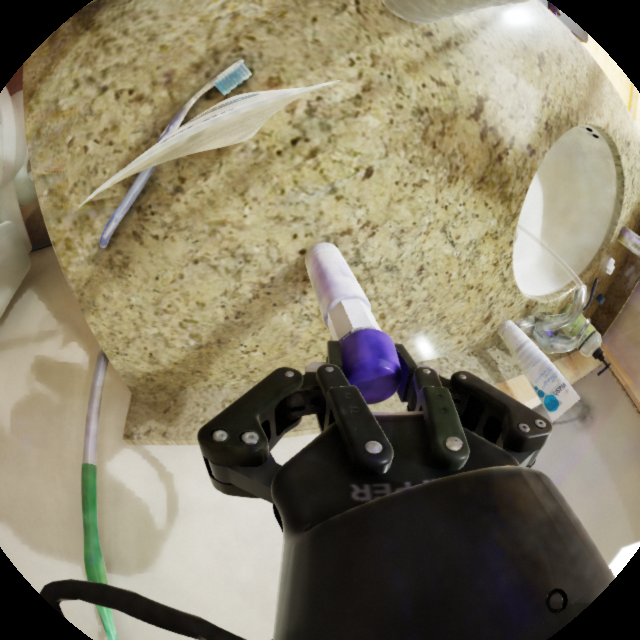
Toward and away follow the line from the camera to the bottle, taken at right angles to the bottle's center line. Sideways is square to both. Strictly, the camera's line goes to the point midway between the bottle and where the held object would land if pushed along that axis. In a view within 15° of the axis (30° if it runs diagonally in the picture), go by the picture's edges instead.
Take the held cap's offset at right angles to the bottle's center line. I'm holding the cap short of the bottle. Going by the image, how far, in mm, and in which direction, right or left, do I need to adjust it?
1 mm, left

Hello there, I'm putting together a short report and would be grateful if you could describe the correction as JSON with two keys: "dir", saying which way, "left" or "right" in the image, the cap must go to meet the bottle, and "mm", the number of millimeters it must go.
{"dir": "left", "mm": 1}

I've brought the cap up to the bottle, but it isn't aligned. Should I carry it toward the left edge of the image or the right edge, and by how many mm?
The left edge, 1 mm

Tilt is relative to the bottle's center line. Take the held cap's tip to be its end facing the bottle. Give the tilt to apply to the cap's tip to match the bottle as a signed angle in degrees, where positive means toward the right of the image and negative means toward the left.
-9°

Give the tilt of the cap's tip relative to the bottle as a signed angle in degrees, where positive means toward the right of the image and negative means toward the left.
+9°

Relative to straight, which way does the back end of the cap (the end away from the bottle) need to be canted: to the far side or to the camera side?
Far side

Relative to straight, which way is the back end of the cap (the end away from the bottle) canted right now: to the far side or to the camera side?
Camera side
